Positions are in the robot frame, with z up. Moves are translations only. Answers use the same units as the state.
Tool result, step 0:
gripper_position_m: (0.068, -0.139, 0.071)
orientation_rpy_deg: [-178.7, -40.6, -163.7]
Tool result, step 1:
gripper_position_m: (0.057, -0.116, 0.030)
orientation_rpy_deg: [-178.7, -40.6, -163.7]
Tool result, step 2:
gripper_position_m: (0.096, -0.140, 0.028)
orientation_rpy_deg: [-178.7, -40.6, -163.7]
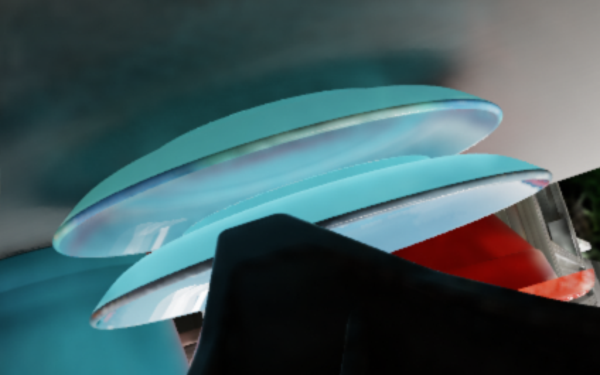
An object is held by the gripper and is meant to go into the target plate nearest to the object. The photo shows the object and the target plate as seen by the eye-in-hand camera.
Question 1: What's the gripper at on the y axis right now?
-0.140
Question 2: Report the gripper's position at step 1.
(0.057, -0.116, 0.030)
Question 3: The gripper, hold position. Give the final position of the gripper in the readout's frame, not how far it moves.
(0.096, -0.140, 0.028)
